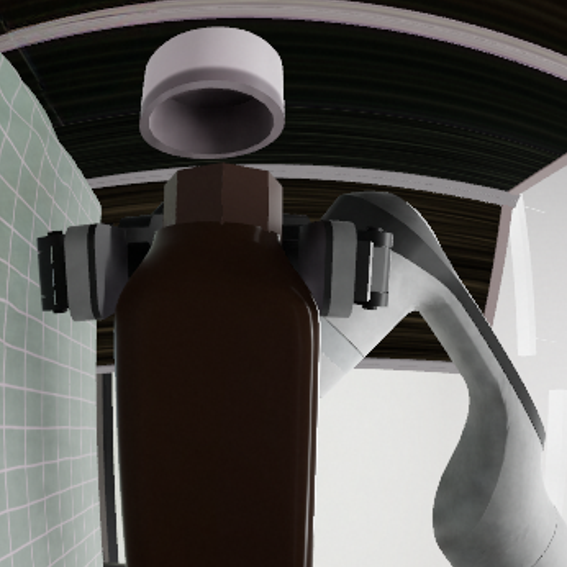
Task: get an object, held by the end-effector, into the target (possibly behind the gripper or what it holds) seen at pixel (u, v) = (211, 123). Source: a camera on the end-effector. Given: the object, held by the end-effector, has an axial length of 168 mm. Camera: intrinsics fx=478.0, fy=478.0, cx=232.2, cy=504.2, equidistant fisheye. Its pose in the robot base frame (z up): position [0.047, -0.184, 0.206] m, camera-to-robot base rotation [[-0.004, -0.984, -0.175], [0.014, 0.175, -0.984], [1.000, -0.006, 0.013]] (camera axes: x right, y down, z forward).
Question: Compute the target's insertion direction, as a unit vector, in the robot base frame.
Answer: [1.00, 0.00, -0.01]

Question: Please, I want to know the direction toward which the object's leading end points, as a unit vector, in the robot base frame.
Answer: [0.99, 0.13, 0.01]

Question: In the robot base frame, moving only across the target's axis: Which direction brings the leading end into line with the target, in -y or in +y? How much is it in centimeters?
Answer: 0.72 cm +y

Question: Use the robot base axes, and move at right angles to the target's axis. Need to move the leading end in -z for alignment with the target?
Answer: Yes

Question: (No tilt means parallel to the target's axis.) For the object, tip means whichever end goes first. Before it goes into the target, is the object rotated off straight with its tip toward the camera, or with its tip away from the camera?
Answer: It's rotated with its tip toward the camera.

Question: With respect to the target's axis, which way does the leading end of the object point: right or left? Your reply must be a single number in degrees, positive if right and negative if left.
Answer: +1

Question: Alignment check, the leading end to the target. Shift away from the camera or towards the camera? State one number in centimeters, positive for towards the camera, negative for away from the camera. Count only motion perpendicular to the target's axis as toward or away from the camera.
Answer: +0.72

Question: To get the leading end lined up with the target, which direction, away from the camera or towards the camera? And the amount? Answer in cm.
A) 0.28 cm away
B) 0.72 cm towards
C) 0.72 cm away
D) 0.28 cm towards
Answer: B

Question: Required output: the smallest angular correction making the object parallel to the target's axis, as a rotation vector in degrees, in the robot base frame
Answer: [0, 1, -7]

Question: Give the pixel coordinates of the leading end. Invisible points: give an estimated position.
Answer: x=223, y=184

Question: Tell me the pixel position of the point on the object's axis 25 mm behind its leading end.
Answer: x=222, y=272

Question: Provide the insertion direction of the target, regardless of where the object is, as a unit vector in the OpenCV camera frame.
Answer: [-0.01, -0.98, -0.18]

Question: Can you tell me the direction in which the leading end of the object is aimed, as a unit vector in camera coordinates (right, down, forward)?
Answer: [0.01, -0.95, -0.30]

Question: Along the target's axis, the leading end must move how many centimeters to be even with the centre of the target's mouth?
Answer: 1.56 cm

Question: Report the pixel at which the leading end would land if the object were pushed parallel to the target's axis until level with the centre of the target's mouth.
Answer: x=223, y=137

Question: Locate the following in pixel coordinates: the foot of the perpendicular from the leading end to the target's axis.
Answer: x=211, y=171
